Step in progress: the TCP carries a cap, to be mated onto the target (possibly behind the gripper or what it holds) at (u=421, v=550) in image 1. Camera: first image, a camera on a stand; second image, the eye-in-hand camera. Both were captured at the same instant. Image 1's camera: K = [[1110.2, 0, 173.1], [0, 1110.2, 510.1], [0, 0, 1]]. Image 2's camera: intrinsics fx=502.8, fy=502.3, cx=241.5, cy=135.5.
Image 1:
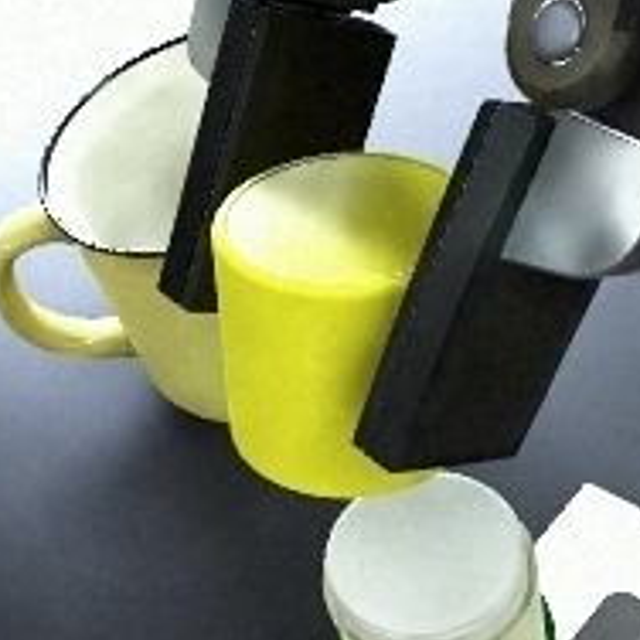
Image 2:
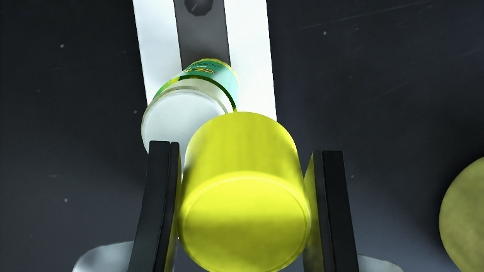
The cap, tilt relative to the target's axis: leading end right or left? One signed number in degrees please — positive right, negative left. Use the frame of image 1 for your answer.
-12.5
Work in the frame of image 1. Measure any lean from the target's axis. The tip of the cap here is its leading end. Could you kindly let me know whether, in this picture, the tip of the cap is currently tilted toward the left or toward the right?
The tip is tilted toward the left.
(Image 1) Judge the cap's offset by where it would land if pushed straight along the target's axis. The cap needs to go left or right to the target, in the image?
Right
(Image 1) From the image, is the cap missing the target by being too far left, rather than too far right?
Yes
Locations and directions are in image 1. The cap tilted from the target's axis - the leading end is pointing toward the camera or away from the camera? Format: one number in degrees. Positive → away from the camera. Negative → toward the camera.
-10.1
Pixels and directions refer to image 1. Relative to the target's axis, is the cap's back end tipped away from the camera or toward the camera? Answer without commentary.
Away
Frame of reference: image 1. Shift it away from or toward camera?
Toward
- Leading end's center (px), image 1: x=348, y=416
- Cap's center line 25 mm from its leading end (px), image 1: x=347, y=245
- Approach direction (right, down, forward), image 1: [0.31, 0.53, 0.78]
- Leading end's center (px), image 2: x=241, y=161
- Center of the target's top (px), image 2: x=184, y=134
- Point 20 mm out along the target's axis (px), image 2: x=175, y=151
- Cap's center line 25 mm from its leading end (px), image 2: x=244, y=219
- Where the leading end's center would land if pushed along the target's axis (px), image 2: x=241, y=153
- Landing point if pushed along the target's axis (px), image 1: x=361, y=457
